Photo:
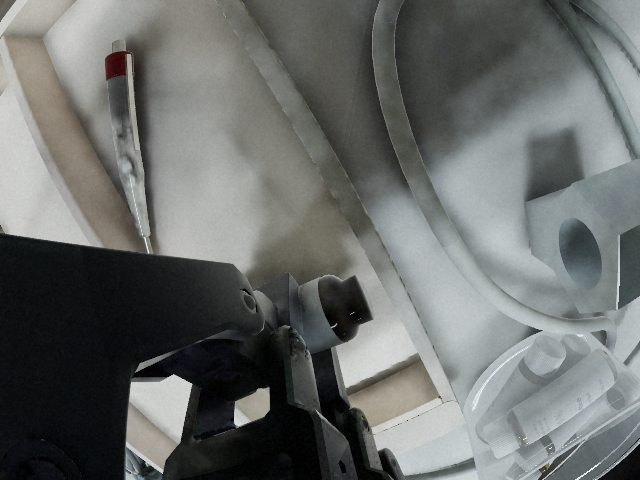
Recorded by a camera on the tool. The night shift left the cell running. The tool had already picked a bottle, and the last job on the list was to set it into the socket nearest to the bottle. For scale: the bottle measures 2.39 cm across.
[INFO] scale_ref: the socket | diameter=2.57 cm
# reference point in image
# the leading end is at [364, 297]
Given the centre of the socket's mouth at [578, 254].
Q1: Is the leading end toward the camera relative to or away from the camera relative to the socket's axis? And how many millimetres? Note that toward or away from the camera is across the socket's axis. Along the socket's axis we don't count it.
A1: Away, 3.8 mm
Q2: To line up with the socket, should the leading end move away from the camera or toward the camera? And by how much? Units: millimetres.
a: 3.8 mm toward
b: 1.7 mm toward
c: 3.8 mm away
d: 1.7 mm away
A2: a
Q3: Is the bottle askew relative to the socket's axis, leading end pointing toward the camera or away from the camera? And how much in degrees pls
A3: Toward, 6°
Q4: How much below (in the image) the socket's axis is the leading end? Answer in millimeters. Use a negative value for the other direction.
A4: -10.7
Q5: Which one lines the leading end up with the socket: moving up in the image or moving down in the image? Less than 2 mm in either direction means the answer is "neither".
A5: Down
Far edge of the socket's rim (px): [562, 259]
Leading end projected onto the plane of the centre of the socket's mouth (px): [563, 227]
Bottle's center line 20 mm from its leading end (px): [312, 317]
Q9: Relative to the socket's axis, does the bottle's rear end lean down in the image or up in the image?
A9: Down
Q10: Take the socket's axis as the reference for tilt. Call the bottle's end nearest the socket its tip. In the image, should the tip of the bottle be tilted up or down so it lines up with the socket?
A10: down
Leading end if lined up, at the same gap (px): [372, 329]
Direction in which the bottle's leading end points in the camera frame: [0.87, -0.41, -0.26]
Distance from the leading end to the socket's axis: 11.4 mm
